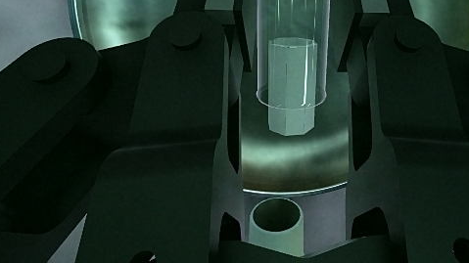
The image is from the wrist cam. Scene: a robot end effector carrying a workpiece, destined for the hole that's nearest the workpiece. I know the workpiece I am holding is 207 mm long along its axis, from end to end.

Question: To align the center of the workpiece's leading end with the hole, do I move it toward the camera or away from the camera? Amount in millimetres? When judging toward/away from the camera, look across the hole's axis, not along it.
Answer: away, 3.2 mm
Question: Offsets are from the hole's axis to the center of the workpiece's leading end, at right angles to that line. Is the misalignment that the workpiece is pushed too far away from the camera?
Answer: No
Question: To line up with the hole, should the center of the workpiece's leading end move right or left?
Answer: left
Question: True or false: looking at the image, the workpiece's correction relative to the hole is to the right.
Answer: False
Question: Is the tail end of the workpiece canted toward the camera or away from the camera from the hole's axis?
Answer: toward
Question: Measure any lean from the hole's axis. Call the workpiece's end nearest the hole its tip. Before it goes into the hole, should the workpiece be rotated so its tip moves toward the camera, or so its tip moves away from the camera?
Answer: It should be rotated so its tip moves toward the camera.
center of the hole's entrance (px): (276, 213)
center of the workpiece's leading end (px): (290, 124)
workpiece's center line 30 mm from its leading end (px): (293, 28)
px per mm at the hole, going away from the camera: 2.1
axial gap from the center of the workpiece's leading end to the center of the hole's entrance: 33.8 mm
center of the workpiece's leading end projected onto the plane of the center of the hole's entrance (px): (288, 220)
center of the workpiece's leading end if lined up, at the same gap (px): (278, 120)
